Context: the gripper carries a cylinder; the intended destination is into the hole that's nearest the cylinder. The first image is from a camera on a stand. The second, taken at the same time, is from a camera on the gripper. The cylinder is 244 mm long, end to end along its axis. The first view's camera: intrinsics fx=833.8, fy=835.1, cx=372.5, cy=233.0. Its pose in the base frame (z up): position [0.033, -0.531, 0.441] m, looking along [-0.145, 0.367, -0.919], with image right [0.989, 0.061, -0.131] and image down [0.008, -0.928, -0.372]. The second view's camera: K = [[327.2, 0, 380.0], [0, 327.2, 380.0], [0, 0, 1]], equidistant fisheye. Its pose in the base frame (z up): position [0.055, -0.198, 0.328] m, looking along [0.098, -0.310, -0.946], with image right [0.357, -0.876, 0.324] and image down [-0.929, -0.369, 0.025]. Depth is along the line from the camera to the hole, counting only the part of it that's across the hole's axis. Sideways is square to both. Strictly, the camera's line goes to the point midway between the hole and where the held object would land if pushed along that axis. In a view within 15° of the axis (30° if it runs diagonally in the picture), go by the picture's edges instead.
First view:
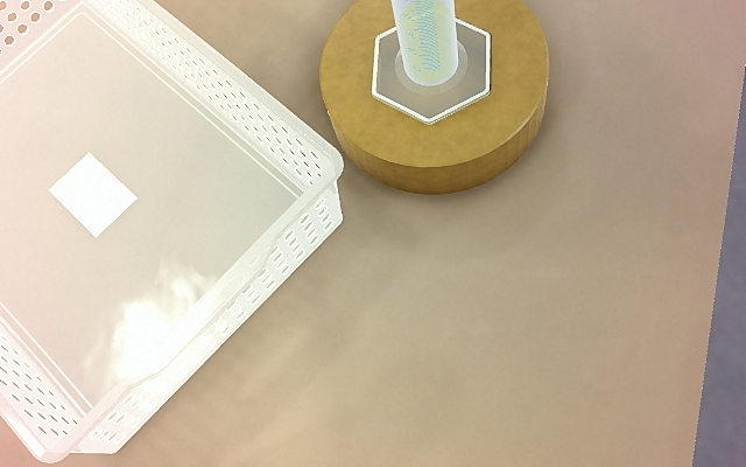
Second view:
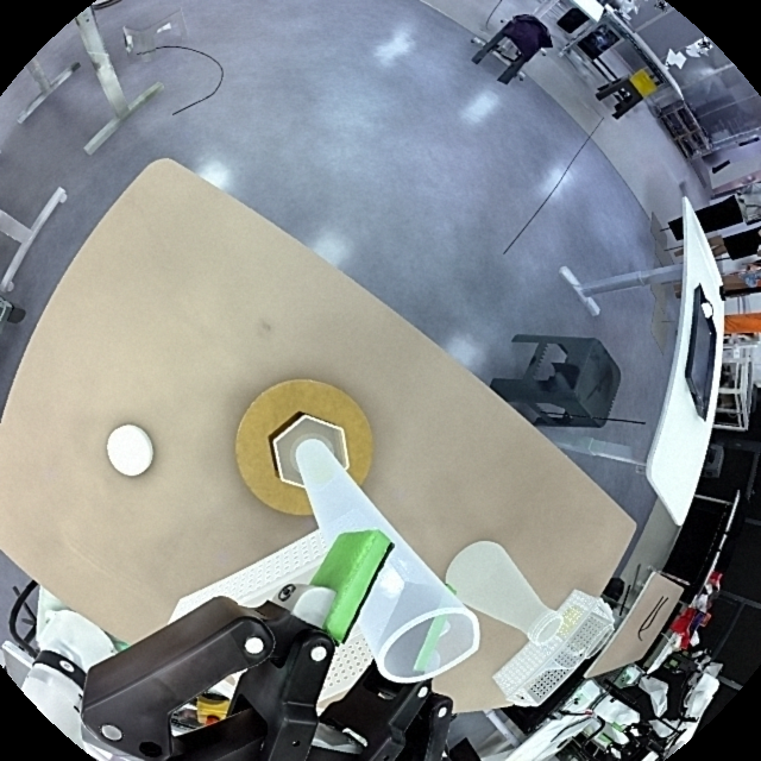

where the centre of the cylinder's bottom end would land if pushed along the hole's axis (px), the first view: [432, 71]
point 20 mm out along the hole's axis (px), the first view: [429, 43]
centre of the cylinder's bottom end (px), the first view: [431, 66]
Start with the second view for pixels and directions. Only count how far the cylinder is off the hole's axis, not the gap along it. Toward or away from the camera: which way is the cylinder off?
Away from the camera
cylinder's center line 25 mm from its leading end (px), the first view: [428, 42]
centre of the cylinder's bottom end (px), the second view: [311, 454]
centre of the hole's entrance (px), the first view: [432, 63]
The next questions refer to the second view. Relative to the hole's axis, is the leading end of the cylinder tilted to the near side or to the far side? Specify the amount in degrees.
near side, 1 deg
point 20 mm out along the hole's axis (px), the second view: [308, 456]
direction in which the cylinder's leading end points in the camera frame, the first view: [0.14, 0.36, 0.92]
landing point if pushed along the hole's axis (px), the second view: [311, 452]
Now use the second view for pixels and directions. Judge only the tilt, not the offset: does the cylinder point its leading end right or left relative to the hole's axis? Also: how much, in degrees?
0 deg
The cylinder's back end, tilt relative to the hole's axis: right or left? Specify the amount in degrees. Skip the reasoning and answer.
0 deg
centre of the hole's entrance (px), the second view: [305, 451]
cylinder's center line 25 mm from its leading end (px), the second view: [315, 461]
